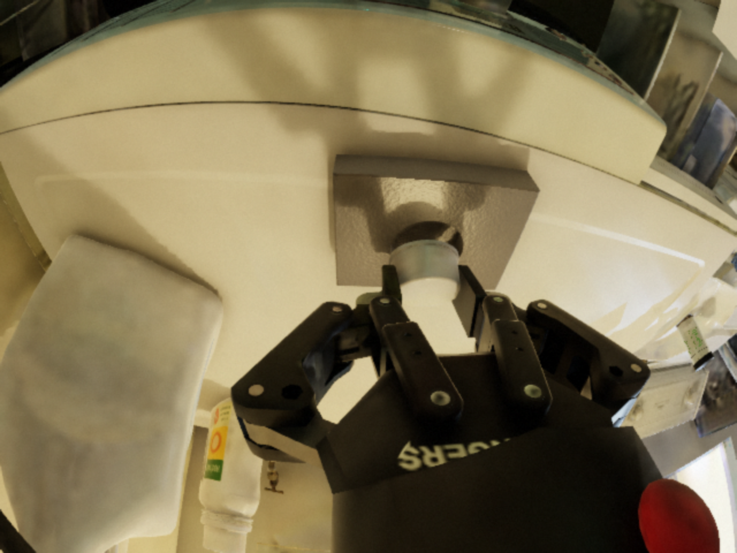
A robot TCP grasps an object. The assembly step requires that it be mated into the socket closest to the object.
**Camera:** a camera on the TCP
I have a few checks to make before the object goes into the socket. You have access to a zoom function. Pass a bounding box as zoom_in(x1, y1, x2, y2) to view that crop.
zoom_in(330, 190, 500, 360)
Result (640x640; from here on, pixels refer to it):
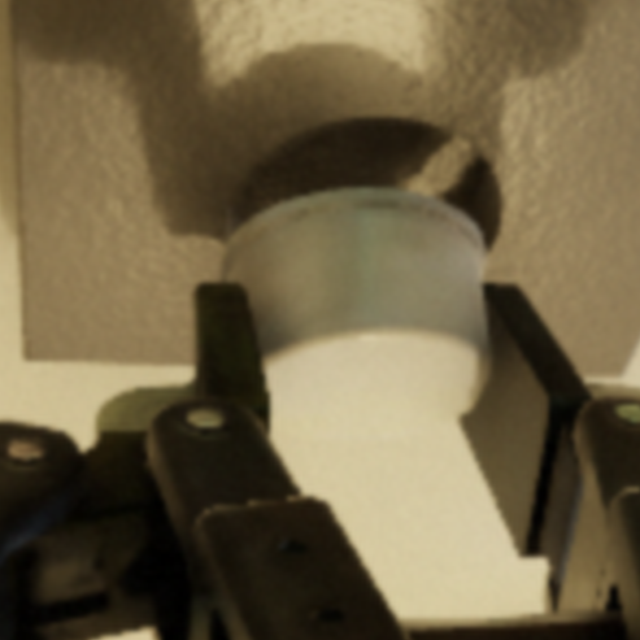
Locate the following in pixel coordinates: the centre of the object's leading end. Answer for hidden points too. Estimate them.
(352, 262)
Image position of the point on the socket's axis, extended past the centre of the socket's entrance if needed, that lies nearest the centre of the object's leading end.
(371, 257)
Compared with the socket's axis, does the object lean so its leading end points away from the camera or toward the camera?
Toward
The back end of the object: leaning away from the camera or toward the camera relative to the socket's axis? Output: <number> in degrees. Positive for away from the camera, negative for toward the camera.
+13
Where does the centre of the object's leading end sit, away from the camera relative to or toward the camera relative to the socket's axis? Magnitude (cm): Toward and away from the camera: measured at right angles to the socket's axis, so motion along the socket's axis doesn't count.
Away, 0.03 cm
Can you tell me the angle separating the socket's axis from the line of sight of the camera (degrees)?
44 deg
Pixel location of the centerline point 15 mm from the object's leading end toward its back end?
(361, 357)
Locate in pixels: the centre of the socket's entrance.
(366, 224)
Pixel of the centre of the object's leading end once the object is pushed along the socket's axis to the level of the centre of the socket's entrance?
(347, 229)
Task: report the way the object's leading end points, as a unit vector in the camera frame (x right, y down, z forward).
[0.00, -0.88, 0.48]
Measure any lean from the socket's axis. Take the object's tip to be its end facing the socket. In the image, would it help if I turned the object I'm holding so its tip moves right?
No
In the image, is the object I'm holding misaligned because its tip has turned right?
Yes
